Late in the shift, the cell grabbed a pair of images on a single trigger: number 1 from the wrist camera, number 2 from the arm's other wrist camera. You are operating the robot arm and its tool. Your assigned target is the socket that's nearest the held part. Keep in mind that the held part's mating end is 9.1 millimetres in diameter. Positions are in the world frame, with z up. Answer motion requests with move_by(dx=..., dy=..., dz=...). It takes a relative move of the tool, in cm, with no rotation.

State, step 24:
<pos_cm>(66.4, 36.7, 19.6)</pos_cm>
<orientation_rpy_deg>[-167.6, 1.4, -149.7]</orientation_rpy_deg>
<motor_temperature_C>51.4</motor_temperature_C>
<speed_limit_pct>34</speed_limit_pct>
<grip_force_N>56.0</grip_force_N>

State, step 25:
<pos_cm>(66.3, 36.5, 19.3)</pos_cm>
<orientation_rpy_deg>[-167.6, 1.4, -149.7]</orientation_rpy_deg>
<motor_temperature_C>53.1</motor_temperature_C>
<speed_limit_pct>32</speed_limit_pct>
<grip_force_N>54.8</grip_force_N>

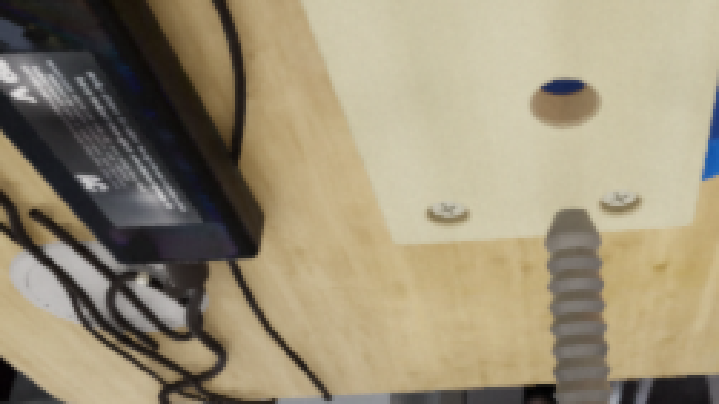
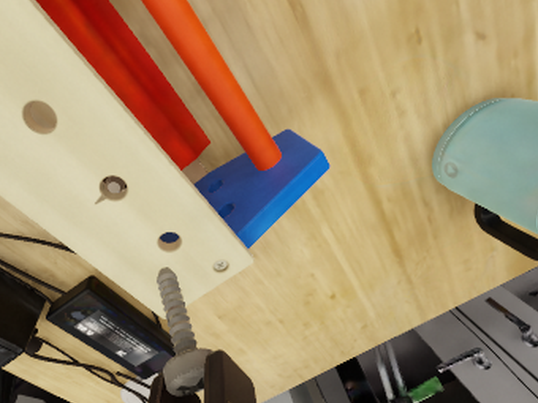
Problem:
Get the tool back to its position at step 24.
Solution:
move_by(dx=0.1, dy=0.2, dz=0.3)

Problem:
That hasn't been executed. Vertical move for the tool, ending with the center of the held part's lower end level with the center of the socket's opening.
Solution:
move_by(dx=0.0, dy=0.0, dz=-2.8)
